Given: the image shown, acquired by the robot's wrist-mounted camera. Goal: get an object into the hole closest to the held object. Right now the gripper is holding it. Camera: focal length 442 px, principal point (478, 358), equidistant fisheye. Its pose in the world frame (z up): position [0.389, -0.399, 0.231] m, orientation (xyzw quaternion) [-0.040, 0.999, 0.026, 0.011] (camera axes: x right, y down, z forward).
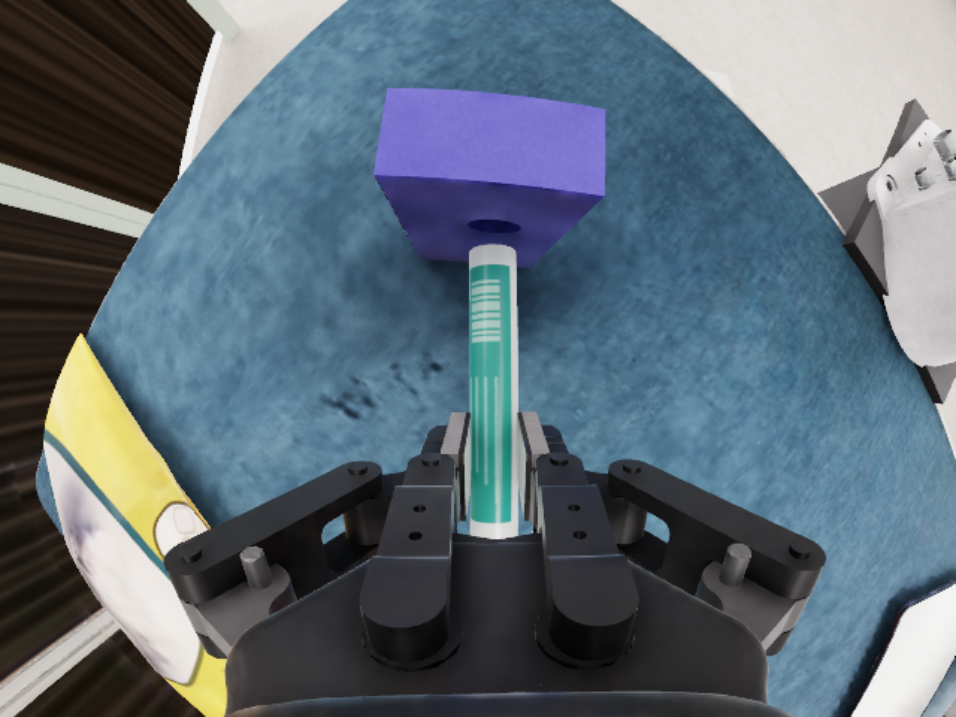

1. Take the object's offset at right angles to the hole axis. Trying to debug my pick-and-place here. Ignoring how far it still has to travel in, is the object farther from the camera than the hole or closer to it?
Farther
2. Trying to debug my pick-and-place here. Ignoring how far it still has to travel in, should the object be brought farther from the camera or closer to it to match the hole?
Closer
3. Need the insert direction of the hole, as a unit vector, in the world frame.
[0.00, -1.00, 0.00]
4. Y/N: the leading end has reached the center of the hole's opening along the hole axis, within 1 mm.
No
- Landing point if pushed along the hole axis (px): (493, 234)
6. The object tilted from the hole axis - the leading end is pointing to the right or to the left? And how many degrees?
Left, 5°
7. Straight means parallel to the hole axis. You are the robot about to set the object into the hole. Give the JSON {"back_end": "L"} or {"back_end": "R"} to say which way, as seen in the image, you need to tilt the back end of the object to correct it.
{"back_end": "L"}
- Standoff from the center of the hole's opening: 6.7 mm
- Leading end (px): (492, 251)
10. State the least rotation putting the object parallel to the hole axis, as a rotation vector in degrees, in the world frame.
[-9, 0, -5]
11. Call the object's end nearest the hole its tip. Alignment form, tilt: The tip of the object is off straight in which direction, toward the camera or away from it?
The tip is off straight by 9° away from the camera.
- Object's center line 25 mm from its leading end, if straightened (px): (487, 319)
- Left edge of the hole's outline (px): (467, 224)
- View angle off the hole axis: 76°
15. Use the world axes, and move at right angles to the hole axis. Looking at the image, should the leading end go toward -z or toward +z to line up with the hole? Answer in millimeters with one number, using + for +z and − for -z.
11.5
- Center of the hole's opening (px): (494, 226)
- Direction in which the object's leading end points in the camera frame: [0.00, -1.00, 0.10]
